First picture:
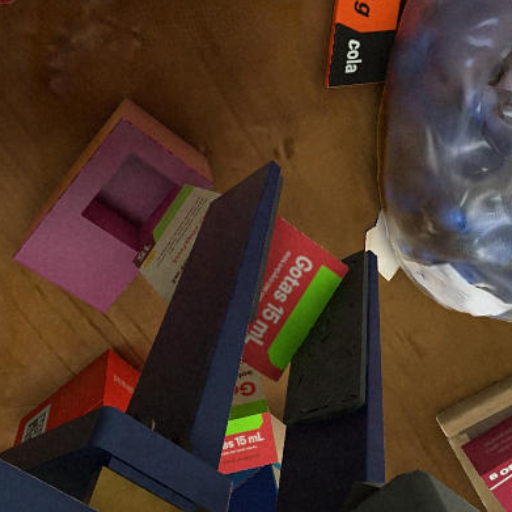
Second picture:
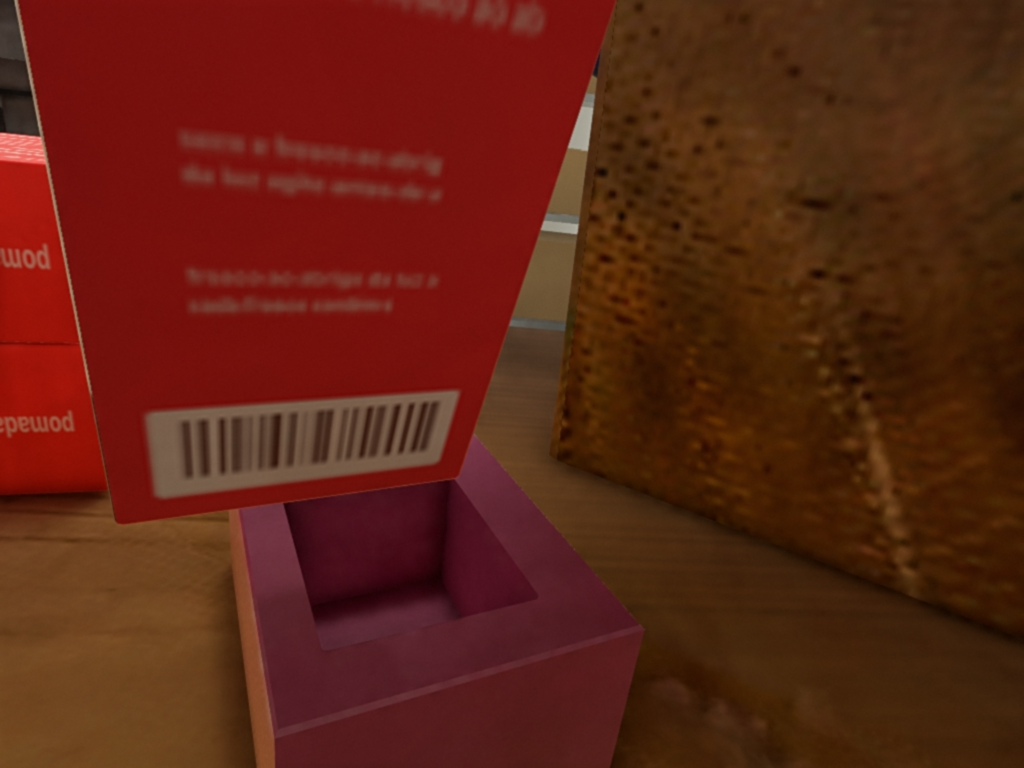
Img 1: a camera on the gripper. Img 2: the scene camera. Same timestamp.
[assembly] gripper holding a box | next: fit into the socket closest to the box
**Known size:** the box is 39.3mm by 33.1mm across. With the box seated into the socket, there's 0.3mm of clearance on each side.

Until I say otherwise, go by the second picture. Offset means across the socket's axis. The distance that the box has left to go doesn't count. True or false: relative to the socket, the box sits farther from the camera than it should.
False
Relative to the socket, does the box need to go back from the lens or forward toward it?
Back from the lens, 16.9 mm.
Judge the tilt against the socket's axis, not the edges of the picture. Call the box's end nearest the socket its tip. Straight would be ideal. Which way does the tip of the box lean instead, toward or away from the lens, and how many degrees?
Away from the lens, 19°
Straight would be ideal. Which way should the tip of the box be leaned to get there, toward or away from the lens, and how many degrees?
Toward the lens, 19°
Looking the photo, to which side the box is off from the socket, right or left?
Left
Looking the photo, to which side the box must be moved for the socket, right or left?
Right
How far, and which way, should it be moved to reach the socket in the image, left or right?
17.3 mm right
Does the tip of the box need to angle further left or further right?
Further right
